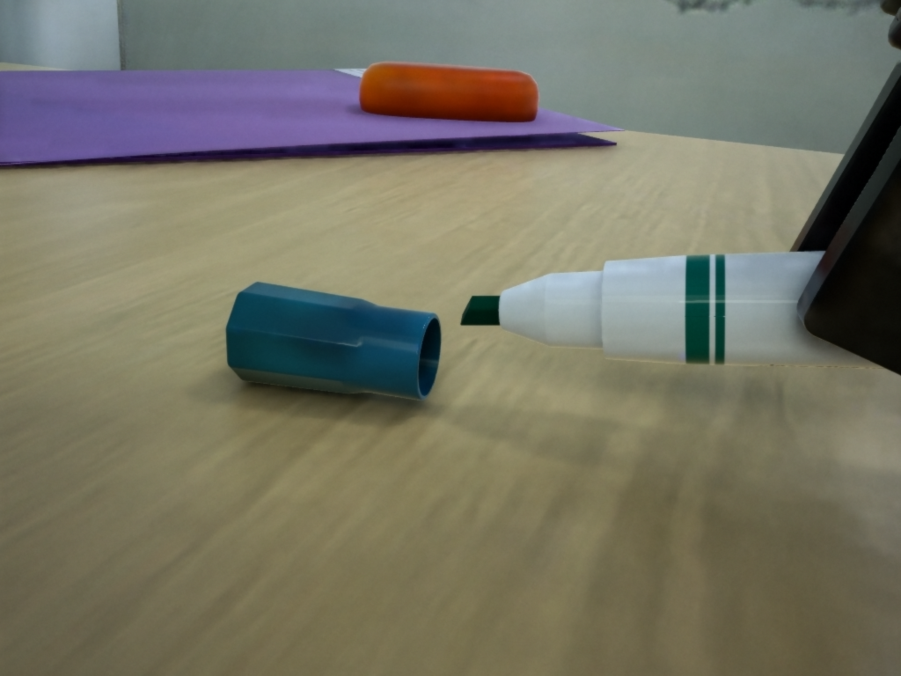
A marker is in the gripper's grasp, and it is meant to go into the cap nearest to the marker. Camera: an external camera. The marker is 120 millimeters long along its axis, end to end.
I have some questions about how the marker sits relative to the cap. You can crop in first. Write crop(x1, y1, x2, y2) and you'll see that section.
crop(350, 200, 600, 450)
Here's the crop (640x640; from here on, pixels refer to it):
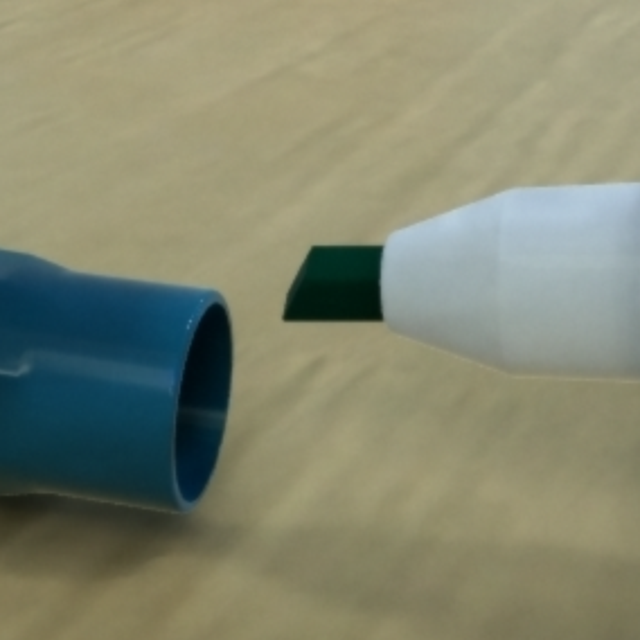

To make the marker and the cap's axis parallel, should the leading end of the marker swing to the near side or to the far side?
Near side

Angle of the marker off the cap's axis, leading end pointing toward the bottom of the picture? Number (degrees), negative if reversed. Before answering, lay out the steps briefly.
Leading end at (280, 292)
20 mm back along its center line: (585, 291)
If it were straight, that would be at (584, 332)
The difference has a component of 40.2 px toward the top of the picture
At about 15.76 px/mm, that's 40.2 / 15.76 = 2.6 mm
Its rear end leans asin(2.6 / 20) = 7° that way, so its leading end points toward the bottom of the picture
So: 7

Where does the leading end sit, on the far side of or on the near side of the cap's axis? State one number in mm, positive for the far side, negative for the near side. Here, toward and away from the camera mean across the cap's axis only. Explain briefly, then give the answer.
Leading end at (280, 292), cap at (203, 402)
Gap along the axis ≈ 3.3 mm
Pushed straight in, it lands at (232, 286)
Its miss has a component of 12.3 px to the far side
Scale that way ≈ 3.76 px/mm
Offset = 12.3 / 3.76 = 3.3 mm
So: 3.3
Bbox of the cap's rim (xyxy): [174, 302, 231, 502]
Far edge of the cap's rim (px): (227, 403)
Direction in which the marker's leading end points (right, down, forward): [-0.96, 0.00, 0.26]
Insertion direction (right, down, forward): [-0.96, -0.13, 0.23]
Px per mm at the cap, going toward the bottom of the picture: 15.5
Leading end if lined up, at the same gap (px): (252, 409)
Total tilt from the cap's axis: 8°
